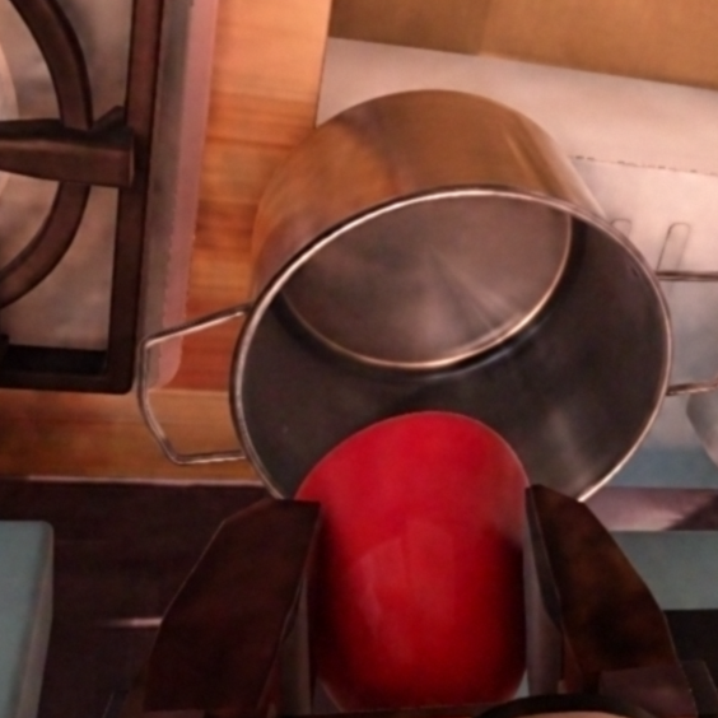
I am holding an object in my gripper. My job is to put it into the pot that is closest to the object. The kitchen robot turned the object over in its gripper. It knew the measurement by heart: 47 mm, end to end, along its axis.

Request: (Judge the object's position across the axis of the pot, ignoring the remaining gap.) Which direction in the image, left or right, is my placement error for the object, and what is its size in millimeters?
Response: Left, 14 mm
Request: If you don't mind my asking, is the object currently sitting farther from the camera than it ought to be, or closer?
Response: closer
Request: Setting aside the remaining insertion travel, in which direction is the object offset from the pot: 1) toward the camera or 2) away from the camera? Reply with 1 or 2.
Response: 1
